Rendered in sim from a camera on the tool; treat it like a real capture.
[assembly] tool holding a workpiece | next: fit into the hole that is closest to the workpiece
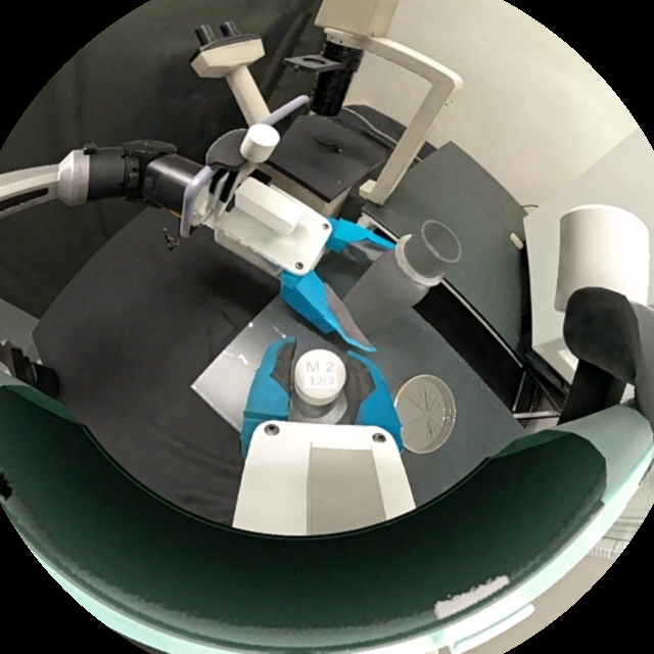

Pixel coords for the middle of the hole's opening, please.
[314, 395]
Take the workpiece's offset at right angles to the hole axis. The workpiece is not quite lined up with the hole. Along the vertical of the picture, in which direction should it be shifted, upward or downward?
Downward
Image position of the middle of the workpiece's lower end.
[318, 381]
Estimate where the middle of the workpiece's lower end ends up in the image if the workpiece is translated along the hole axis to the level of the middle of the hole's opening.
[313, 383]
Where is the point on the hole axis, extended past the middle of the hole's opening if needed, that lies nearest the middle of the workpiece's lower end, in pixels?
[319, 394]
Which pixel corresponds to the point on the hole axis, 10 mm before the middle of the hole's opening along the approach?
[316, 394]
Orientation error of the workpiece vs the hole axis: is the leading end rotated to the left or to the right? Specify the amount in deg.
Right, 9°
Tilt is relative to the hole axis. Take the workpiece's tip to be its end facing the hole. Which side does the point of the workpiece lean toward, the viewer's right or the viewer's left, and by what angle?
The viewer's right, 9°
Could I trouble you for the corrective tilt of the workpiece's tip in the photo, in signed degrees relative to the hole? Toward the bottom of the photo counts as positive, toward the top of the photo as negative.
-10°
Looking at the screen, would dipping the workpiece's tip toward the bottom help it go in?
No
